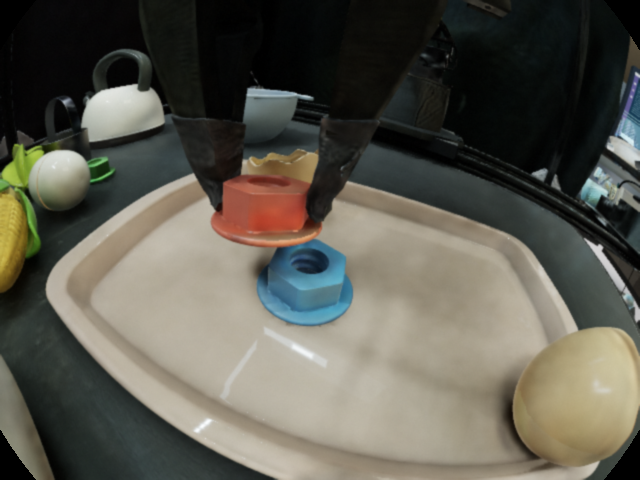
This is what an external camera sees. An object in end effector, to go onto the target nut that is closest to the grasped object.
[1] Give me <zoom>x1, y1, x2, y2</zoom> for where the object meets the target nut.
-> <zoom>160, 40, 440, 320</zoom>
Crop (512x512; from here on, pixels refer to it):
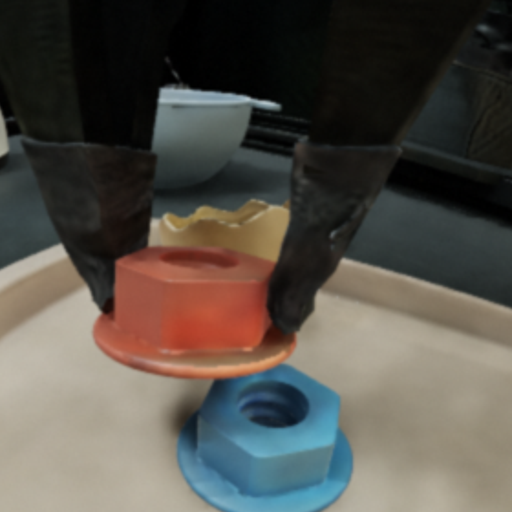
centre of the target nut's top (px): x=273, y=402
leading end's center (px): x=194, y=335
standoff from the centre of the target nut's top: 10.3 mm
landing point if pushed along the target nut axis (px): x=193, y=384
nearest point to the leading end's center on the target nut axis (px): x=280, y=354
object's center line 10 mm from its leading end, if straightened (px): x=196, y=281
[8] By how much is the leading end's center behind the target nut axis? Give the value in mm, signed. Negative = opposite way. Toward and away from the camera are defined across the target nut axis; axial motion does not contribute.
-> 3.2
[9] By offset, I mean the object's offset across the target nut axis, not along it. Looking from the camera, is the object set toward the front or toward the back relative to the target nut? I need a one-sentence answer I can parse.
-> It is set toward the back.
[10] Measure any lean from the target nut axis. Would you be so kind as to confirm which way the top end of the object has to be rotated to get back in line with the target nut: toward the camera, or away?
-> Toward
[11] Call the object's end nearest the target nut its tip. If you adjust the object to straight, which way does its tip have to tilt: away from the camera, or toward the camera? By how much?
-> Away from the camera, 10 degrees
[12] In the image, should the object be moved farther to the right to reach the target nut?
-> Yes
